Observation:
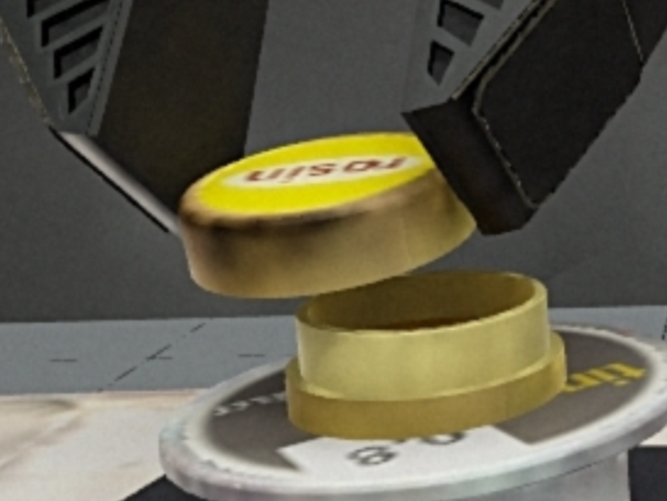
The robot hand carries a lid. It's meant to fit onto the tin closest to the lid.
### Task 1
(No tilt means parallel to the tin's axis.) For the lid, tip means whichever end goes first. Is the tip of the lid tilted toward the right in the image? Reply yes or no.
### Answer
yes
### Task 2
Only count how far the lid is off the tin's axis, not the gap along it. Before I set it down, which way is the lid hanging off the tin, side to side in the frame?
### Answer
Left
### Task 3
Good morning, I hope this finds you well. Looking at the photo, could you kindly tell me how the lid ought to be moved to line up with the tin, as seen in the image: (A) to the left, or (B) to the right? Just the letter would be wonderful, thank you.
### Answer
B
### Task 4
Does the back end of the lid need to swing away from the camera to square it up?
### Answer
Yes
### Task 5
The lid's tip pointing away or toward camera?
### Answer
away
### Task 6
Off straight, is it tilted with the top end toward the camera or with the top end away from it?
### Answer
Top toward
